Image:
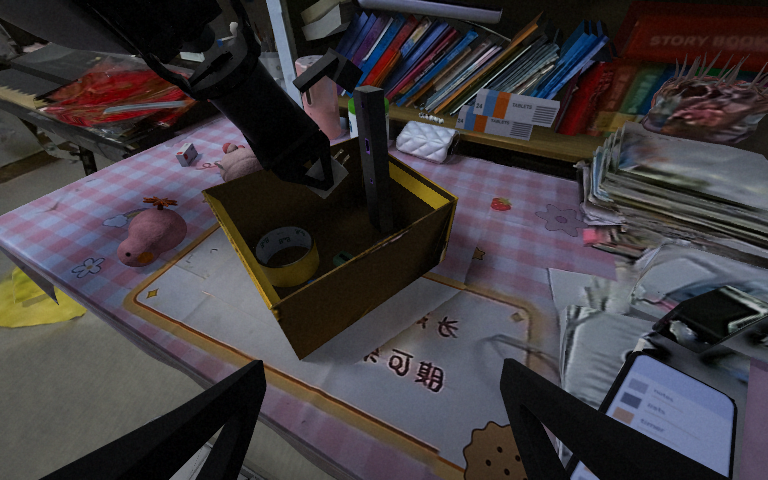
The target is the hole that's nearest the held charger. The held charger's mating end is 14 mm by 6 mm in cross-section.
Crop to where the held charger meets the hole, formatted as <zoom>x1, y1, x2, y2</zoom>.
<zoom>310, 110, 410, 210</zoom>
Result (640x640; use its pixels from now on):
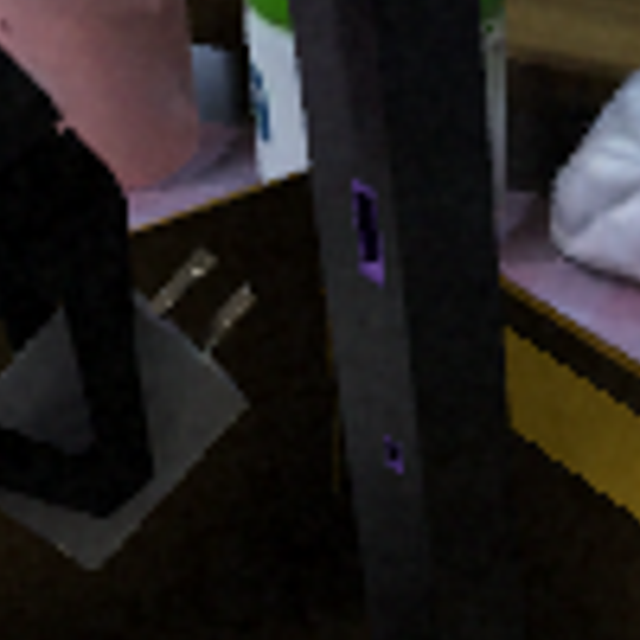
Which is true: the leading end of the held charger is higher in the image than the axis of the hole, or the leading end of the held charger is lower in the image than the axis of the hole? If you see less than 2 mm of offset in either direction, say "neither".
neither
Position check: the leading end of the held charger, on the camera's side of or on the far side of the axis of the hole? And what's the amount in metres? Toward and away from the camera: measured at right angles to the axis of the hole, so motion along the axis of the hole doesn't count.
Can't tell exactly from this view: somewhere between 0.0030 m to the far side and 0.0170 m to the far side. I'd look again from closer, or from another side.
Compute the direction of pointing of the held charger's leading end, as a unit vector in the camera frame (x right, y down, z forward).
[0.69, -0.70, -0.16]
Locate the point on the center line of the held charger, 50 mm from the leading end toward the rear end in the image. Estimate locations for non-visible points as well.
(66, 455)
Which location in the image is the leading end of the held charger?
(230, 273)
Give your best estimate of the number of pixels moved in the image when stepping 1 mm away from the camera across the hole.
2.0
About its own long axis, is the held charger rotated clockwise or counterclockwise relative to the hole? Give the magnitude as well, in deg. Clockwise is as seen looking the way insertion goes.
Can't tell exactly from this view: probably between 12 degrees clockwise and 29 degrees counterclockwise. I'd look again from closer, or from another side.
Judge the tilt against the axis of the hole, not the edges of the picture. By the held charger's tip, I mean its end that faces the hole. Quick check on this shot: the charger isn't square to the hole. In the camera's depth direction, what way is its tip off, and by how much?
Toward the camera, 22°
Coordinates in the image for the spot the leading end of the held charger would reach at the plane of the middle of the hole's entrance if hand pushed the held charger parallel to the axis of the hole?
(358, 236)
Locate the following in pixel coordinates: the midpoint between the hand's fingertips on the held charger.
(91, 461)
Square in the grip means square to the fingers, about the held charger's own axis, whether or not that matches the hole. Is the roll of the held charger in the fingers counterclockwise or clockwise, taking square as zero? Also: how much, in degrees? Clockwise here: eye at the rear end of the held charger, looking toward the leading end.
Unclear from this view: somewhere between 1 degree clockwise and 40 degrees counterclockwise. A closer look or another angle would help.
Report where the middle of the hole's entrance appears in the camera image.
(368, 232)
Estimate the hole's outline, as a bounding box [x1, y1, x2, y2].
[354, 187, 381, 277]
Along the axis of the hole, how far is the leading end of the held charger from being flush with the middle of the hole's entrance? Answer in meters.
0.0294 m
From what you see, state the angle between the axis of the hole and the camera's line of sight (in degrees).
66 degrees
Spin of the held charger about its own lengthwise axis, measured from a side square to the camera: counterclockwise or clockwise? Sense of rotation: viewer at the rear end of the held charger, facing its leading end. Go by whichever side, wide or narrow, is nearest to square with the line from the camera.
Clockwise
